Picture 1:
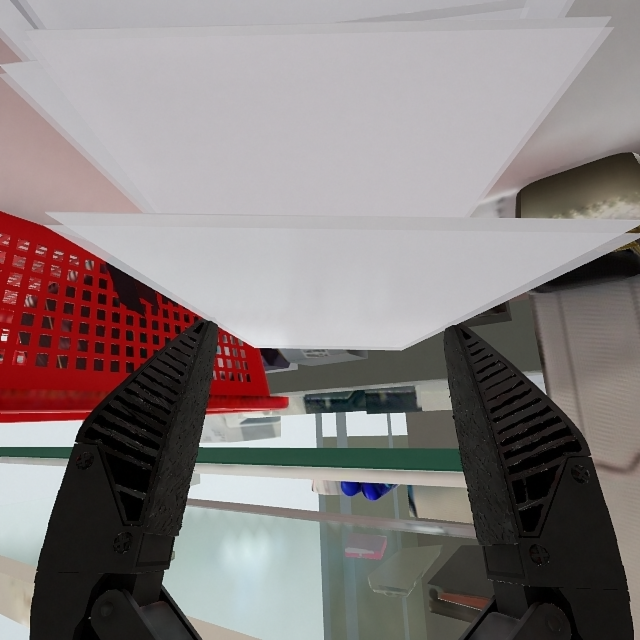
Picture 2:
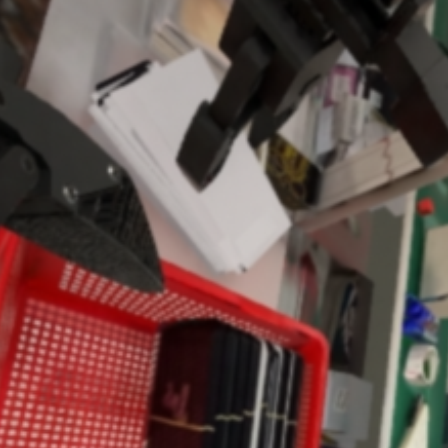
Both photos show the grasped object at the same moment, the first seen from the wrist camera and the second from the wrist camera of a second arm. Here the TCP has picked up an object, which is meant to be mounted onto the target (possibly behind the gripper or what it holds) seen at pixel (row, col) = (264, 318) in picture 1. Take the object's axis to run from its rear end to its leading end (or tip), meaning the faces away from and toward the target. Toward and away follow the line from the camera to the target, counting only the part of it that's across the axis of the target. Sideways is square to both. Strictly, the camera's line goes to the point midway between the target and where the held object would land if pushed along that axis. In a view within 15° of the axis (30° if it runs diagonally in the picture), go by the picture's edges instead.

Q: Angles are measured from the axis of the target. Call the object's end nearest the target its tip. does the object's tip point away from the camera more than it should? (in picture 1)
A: no
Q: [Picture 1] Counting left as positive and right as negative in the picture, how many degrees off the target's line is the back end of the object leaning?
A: 4°
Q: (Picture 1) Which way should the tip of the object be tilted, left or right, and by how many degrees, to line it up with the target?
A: Left, 4 degrees
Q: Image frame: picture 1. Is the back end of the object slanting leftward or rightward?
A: It slants leftward.
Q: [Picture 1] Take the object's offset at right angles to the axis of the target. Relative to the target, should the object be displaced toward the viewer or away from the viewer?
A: Toward the viewer
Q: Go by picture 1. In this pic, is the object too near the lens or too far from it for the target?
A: Too far
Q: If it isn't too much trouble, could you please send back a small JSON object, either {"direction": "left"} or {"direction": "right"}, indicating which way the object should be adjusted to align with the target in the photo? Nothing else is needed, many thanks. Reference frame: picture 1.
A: {"direction": "left"}
